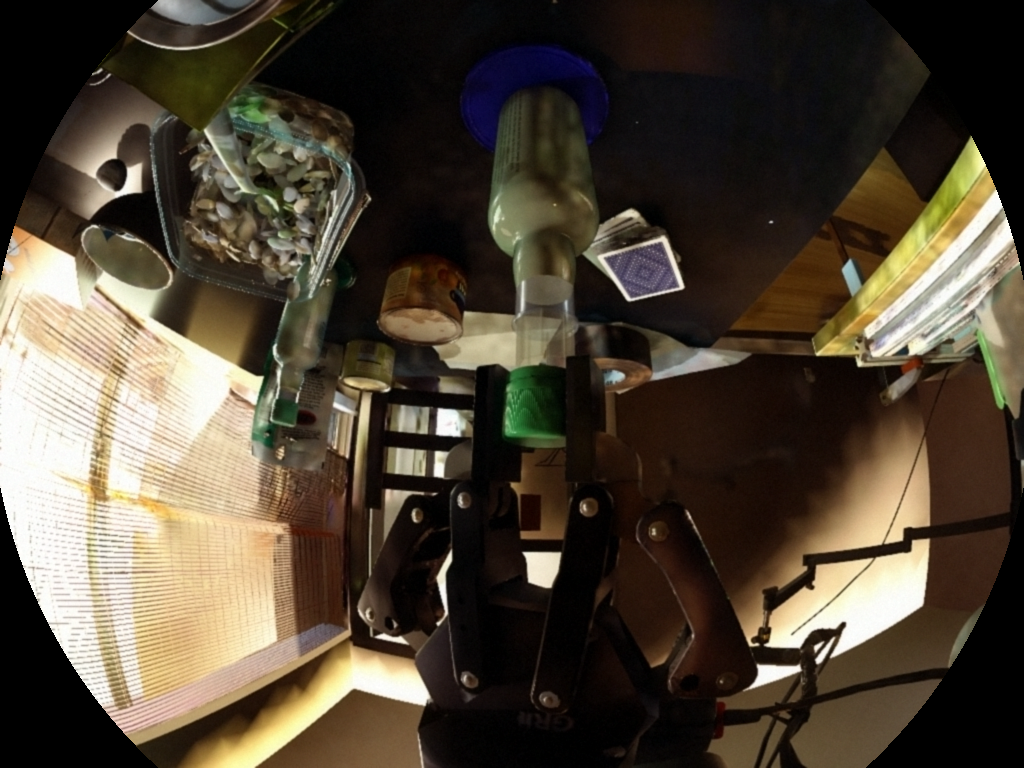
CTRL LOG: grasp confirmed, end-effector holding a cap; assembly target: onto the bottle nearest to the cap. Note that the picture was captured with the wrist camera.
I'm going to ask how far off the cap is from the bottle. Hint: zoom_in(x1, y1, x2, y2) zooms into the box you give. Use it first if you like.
zoom_in(460, 340, 610, 490)
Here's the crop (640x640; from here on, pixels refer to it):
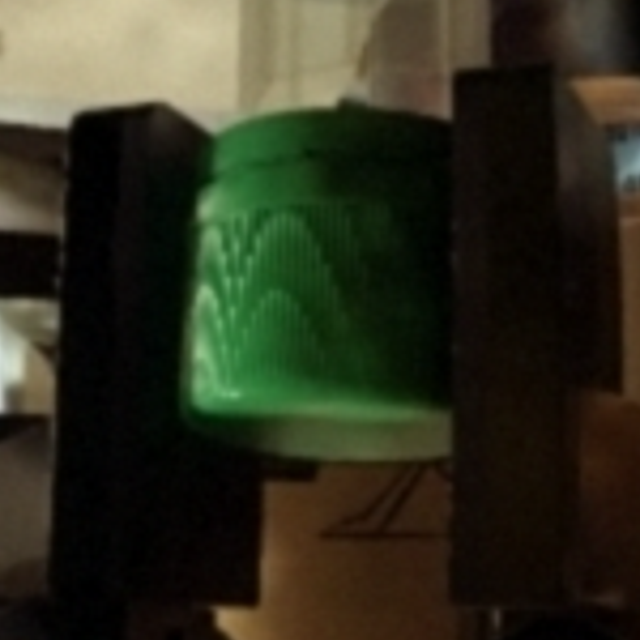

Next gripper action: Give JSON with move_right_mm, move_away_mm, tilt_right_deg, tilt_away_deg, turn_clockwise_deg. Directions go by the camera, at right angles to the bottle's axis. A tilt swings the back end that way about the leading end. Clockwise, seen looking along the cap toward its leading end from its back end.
{"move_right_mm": 0.5, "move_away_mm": 3.0, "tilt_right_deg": 1, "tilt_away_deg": 3, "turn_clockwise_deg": 0}

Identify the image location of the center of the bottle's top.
(363, 107)

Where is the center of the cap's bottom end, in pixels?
(357, 168)

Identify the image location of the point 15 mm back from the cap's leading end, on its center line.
(350, 355)

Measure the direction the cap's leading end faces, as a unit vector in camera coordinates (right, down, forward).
[0.06, -0.94, 0.34]

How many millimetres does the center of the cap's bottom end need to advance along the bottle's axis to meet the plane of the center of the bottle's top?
6.1 mm

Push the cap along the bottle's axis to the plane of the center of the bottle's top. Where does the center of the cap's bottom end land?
(357, 94)
